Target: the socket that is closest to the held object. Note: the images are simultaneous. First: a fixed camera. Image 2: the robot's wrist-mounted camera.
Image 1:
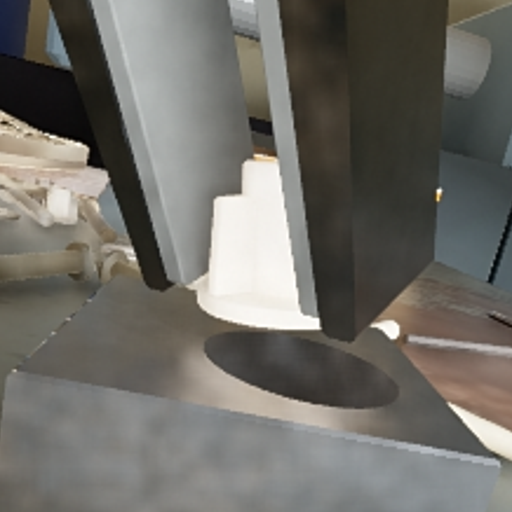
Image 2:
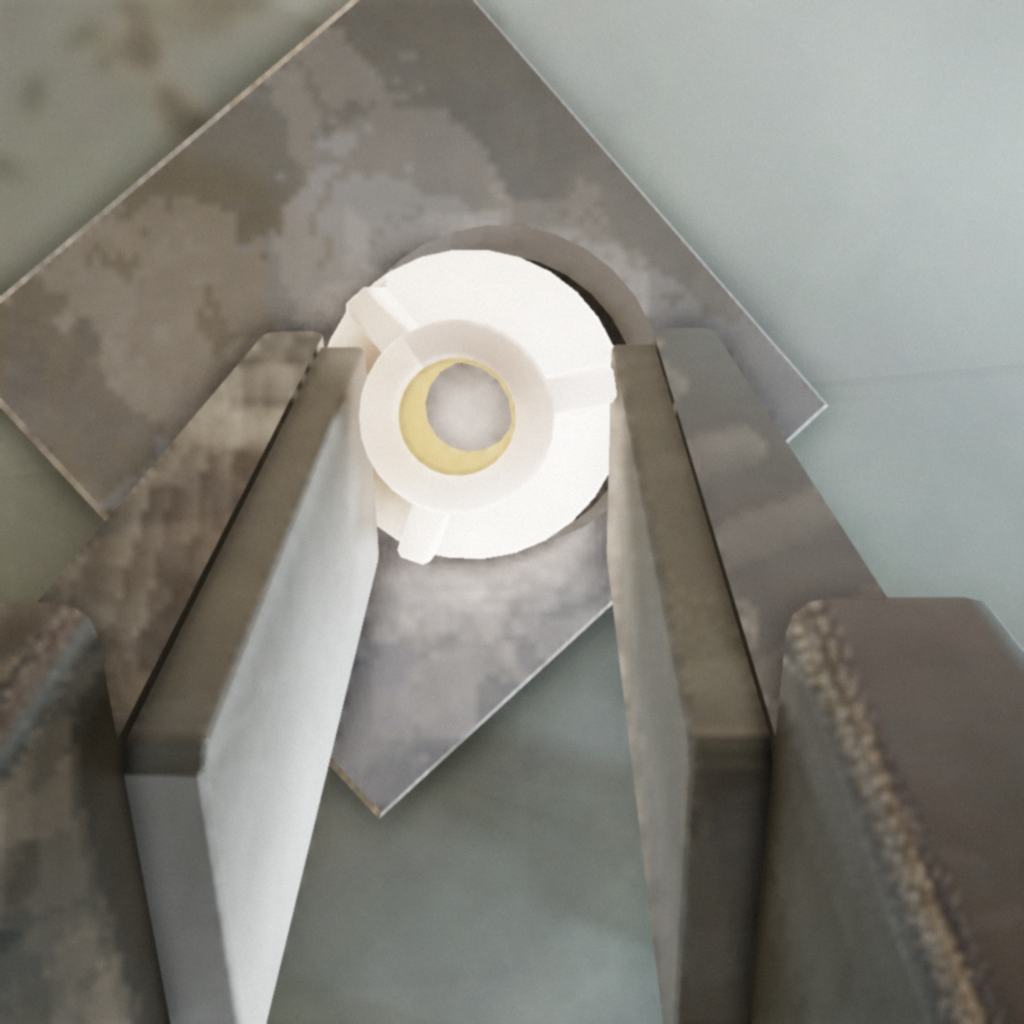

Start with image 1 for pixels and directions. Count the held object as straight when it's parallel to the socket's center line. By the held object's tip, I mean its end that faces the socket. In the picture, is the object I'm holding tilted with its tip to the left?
No
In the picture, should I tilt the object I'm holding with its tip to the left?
Yes
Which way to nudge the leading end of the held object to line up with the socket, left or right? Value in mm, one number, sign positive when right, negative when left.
+4
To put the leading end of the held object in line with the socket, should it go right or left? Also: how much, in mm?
right, 4 mm
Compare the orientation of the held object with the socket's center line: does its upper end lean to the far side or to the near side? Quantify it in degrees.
near side, 3°
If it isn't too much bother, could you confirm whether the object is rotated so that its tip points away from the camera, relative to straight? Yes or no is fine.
Yes
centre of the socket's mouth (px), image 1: (301, 364)
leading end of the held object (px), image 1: (285, 303)
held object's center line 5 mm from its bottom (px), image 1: (287, 267)
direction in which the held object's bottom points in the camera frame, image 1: [-0.04, 0.96, 0.29]
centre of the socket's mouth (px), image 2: (504, 386)
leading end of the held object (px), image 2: (471, 405)
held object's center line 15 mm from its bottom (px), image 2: (459, 415)
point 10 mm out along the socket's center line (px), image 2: (515, 370)
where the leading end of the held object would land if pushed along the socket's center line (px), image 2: (465, 415)
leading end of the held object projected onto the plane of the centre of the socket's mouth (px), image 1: (272, 358)
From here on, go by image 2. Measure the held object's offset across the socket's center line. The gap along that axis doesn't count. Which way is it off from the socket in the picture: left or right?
Left
